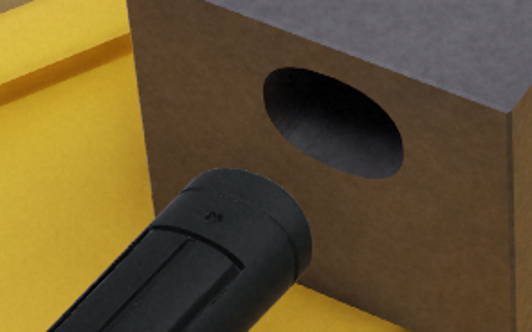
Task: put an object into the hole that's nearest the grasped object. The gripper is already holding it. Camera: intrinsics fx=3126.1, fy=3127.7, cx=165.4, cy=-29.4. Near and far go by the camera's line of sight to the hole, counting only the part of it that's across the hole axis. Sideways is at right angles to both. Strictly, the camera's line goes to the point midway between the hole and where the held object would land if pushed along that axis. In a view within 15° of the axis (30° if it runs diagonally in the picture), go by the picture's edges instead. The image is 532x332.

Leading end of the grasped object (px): x=259, y=214
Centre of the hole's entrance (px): x=332, y=123
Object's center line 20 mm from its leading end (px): x=173, y=303
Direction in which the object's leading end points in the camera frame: [0.54, -0.48, 0.69]
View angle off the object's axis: 48°
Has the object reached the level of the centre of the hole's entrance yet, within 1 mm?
No
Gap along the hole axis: 21.5 mm
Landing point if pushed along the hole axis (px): x=347, y=108
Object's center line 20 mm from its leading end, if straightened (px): x=173, y=320
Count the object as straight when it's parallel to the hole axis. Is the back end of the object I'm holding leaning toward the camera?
Yes.
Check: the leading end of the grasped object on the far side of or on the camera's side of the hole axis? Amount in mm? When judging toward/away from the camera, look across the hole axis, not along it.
Camera's side, 4.6 mm
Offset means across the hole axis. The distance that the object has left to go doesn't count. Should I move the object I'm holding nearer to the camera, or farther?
I should move it farther.
